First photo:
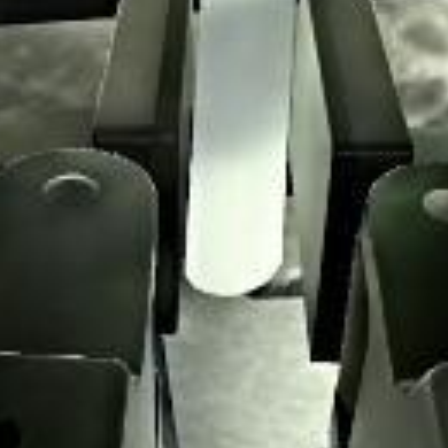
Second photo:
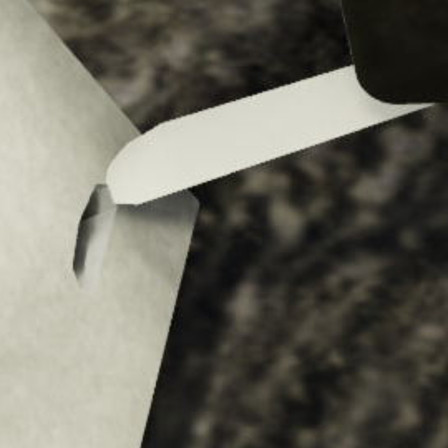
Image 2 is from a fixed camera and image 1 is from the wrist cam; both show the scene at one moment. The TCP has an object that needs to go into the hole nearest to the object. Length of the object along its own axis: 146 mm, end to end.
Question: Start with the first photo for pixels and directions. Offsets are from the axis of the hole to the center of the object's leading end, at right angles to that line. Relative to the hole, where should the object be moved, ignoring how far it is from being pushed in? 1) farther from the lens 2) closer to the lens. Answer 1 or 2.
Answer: 1

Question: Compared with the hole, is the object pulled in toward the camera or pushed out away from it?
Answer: Pulled in

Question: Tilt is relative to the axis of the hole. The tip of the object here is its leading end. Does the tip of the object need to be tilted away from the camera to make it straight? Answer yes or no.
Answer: yes

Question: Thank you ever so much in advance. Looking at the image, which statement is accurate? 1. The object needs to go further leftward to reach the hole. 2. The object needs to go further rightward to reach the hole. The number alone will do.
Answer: 2
